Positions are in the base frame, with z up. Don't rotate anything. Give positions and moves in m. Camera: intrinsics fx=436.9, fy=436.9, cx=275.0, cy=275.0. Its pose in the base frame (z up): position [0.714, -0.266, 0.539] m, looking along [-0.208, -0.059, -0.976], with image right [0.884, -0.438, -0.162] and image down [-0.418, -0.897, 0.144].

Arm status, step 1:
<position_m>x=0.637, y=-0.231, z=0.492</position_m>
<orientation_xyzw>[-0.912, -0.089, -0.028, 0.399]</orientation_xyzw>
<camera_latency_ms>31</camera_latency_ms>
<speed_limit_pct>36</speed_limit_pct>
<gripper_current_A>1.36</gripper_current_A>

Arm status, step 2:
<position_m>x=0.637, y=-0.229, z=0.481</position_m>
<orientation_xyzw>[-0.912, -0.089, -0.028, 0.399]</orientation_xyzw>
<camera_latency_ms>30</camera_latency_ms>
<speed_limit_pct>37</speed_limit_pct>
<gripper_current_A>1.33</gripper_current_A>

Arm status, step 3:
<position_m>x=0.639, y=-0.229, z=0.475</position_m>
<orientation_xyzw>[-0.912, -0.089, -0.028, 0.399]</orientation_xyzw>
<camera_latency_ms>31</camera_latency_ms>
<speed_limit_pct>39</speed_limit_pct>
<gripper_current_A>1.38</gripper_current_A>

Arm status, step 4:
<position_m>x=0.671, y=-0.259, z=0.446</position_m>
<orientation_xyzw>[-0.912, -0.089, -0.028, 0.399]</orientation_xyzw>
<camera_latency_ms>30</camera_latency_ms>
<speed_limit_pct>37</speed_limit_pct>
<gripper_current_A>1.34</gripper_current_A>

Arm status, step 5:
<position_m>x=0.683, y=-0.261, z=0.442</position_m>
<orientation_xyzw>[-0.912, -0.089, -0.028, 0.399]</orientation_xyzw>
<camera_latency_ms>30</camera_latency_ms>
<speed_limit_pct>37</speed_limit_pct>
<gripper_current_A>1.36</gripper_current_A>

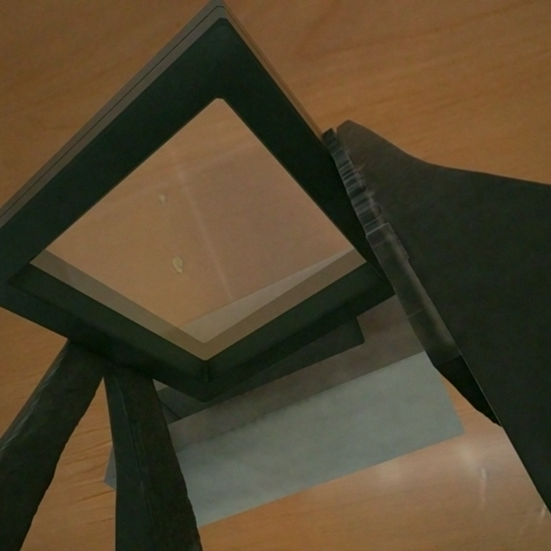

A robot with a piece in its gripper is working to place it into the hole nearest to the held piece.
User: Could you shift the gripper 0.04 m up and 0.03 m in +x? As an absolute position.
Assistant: x=0.713, y=-0.261, z=0.482
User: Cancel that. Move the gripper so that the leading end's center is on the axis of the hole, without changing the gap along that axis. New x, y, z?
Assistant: x=0.662, y=-0.260, z=0.440
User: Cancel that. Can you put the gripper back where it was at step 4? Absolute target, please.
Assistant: x=0.671, y=-0.259, z=0.446
